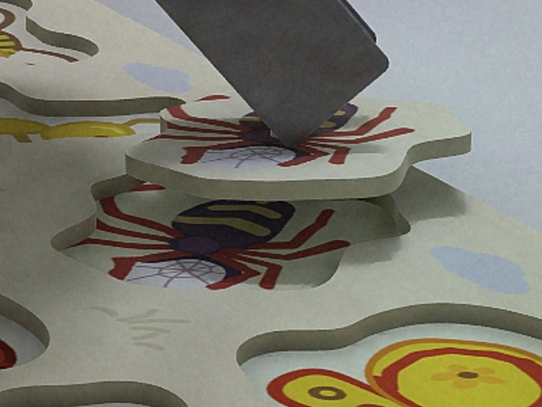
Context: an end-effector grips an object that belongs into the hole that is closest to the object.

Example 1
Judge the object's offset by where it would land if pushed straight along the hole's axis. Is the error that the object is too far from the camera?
Yes

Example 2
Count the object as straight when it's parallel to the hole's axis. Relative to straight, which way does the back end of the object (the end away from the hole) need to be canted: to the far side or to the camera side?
Camera side

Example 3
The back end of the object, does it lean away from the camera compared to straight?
Yes

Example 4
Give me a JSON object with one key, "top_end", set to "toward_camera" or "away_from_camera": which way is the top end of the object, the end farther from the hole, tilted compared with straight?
{"top_end": "away_from_camera"}

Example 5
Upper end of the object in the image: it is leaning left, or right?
left

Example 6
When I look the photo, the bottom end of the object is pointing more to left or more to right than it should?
right

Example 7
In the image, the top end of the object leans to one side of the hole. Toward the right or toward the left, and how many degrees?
Toward the left, 3°

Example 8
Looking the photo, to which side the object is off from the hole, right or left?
Right
